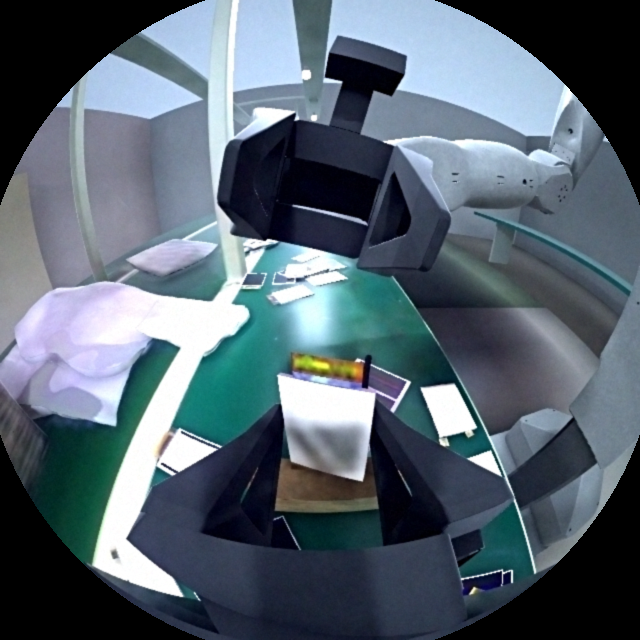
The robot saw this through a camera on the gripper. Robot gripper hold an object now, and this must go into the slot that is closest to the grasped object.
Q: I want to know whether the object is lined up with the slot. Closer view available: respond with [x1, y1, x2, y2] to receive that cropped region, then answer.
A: [240, 340, 410, 510]
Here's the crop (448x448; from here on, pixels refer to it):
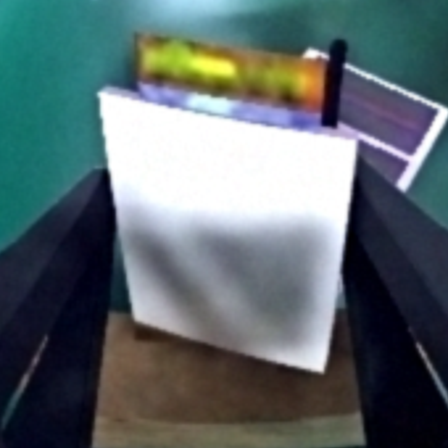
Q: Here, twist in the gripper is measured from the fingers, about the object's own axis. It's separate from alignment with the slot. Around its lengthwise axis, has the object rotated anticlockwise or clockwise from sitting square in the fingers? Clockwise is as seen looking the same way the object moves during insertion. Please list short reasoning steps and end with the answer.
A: Across its lower end, its midline runs from (136, 316) to (324, 369)
Square in the fingers, that would run from (126, 342) to (327, 340)
So it's rolled about 21° clockwise
Final answer: clockwise
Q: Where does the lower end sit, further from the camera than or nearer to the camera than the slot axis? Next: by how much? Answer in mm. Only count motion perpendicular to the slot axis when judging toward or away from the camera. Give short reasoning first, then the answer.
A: Lower end at (226, 344), slot at (230, 334)
Gap along the axis ≈ 8.2 mm
Pushed straight in, it lands at (226, 355)
Its miss has a component of 21.2 px nearer to the camera
Scale that way ≈ 3.78 px/mm
Offset = 21.2 / 3.78 = 5.6 mm
Final answer: nearer, 5.6 mm
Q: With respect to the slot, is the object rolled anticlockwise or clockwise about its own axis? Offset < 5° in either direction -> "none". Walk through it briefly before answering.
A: Across its lower end, its midline runs from (136, 316) to (324, 369)
Matched to the slot, that would run from (126, 343) to (327, 339)
So it's rolled about 22° clockwise
Final answer: clockwise
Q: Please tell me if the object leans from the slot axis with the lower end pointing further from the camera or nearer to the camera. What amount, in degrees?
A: nearer, 15°
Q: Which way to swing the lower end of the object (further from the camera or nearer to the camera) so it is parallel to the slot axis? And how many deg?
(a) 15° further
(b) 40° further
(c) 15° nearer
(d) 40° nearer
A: a
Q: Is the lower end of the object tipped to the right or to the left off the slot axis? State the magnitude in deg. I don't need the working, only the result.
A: right, 1°
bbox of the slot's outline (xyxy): [133, 323, 328, 340]
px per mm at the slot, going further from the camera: 3.7
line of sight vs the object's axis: 35°
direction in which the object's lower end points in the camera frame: [0.02, 0.95, 0.31]
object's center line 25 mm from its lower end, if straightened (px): (227, 302)
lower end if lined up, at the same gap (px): (231, 322)
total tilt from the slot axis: 16°
